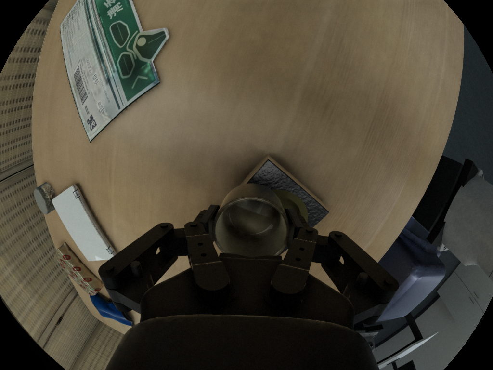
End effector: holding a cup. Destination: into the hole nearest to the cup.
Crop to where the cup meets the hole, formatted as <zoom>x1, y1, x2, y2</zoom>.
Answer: <zoom>140, 90, 340, 290</zoom>
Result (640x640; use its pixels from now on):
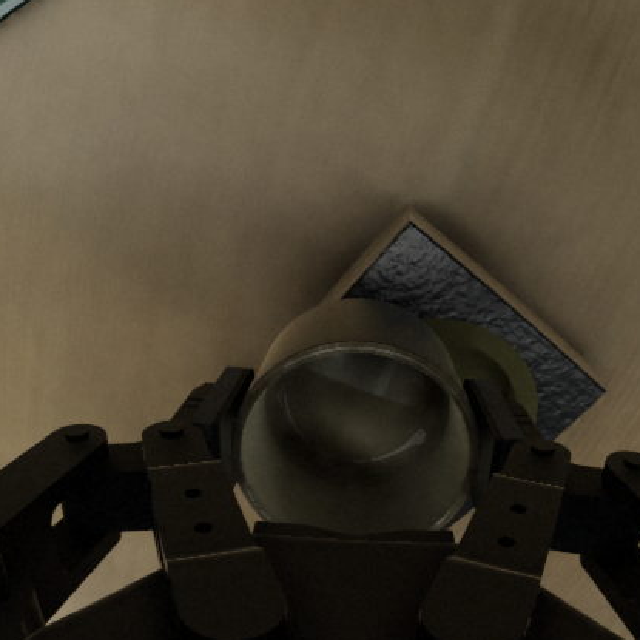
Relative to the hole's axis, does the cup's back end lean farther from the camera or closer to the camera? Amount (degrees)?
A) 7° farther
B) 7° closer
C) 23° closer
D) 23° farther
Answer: B
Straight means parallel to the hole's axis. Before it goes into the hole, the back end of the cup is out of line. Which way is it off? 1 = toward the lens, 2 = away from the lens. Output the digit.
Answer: 1
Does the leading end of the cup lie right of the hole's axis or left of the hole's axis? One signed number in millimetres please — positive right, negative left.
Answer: -21.1
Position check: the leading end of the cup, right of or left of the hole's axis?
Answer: Left
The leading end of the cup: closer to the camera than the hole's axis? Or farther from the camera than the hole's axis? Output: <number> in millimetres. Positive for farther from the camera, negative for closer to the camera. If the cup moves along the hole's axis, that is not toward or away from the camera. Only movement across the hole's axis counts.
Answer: -22.6
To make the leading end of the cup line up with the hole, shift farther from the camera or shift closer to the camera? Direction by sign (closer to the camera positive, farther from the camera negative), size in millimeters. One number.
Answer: -22.6
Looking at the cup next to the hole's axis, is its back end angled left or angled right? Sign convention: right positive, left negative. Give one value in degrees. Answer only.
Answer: 1
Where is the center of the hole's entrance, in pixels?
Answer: (429,419)
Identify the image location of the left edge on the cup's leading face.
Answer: (261,397)
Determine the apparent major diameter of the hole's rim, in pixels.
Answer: 178 px
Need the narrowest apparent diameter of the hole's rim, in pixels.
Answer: 146 px
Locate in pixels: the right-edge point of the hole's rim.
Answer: (517,412)
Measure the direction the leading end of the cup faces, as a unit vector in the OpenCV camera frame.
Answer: [0.04, -0.26, 0.96]
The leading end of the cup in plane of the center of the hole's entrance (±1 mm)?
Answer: No
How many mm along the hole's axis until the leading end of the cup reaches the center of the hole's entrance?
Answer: 17.1 mm
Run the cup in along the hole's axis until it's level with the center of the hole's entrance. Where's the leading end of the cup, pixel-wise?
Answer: (359,362)
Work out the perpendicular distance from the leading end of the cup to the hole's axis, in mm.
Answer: 30.9 mm
